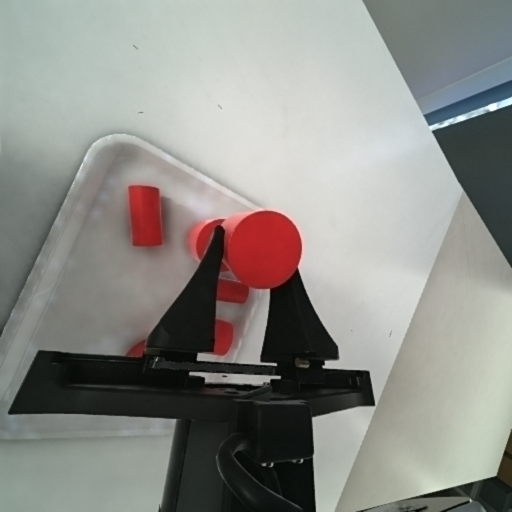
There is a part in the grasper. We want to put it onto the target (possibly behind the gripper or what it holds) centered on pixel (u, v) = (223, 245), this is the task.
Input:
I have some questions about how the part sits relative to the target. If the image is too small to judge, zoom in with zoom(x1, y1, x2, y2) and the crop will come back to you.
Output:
zoom(160, 200, 300, 340)
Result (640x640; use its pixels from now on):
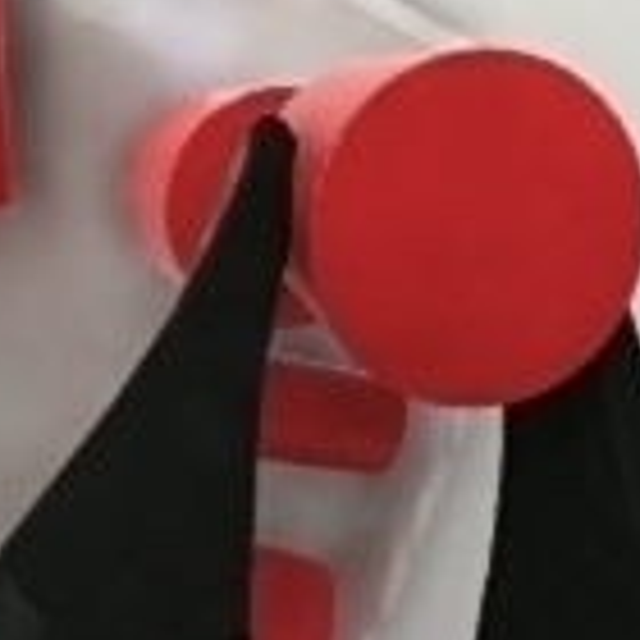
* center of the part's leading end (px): (385,193)
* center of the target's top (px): (289,209)
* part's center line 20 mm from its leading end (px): (420,206)
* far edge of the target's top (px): (398,232)
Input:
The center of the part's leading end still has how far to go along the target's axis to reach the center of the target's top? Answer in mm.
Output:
Unclear from this far: probably 4 to 23 mm. A closer look would help.
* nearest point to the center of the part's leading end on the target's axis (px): (326,219)
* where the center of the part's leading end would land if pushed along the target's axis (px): (343,186)
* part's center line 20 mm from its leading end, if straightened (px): (438,202)
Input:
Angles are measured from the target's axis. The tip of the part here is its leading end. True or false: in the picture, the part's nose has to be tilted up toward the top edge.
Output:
False
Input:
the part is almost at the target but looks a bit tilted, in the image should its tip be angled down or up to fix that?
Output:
its tip should be angled down.
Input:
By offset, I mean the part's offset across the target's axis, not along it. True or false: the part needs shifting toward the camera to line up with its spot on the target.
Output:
True
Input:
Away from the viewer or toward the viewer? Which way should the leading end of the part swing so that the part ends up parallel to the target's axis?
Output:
toward
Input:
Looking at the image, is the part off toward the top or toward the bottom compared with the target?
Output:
It's off toward the top of the image.
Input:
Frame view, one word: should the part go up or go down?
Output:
down
